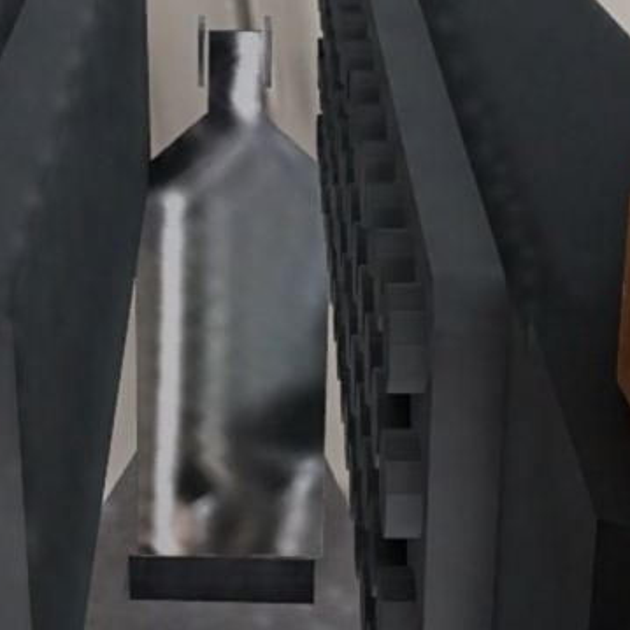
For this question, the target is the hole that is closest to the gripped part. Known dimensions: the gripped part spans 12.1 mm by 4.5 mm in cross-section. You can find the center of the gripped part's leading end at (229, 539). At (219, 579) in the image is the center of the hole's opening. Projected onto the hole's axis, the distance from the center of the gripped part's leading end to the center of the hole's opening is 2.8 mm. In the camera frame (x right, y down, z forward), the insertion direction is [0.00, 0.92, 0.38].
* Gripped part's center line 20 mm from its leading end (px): (232, 257)
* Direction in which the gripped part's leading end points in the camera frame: [-0.01, 0.95, 0.31]
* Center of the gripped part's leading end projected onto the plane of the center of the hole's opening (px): (229, 575)
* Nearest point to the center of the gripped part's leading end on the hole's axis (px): (219, 543)
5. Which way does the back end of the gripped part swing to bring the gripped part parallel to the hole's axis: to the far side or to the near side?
Near side
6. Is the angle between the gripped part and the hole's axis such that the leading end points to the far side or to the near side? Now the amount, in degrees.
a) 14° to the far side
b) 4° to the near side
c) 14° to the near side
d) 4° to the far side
b
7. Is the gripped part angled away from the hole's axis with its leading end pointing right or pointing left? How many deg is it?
1° left
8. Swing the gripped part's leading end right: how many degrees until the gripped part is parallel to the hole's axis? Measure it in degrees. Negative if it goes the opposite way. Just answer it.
1
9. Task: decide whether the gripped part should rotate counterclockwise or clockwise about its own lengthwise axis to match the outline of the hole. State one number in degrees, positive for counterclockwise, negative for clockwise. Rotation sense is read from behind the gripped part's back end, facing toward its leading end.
-3
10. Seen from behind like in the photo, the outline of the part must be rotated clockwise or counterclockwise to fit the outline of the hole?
clockwise
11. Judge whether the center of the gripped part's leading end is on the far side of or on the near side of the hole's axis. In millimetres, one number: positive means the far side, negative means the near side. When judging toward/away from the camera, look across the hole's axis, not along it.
0.5
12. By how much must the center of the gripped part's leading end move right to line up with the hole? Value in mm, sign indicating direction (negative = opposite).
-0.7
